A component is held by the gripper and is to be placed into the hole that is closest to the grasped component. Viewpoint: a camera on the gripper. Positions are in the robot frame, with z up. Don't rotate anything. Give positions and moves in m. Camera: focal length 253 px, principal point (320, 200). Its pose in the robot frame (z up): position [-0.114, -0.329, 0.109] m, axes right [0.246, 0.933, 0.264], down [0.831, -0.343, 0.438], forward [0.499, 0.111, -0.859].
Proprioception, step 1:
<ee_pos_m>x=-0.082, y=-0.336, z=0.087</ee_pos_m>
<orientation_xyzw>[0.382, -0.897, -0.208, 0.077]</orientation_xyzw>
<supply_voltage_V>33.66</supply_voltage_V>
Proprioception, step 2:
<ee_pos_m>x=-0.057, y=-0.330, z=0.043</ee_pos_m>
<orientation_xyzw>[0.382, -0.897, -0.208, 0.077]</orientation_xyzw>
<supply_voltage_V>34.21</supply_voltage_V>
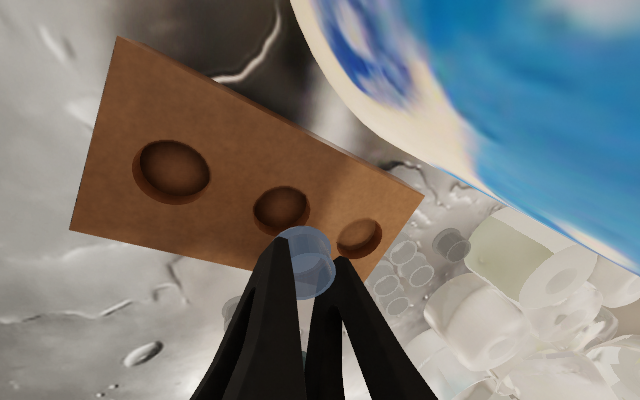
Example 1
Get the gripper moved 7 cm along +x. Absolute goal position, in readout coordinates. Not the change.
x=0.013, y=-0.330, z=0.043

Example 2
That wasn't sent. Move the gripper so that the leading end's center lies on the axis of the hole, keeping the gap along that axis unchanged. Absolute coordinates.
x=-0.060, y=-0.332, z=0.043

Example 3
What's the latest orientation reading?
[0.382, -0.897, -0.208, 0.077]
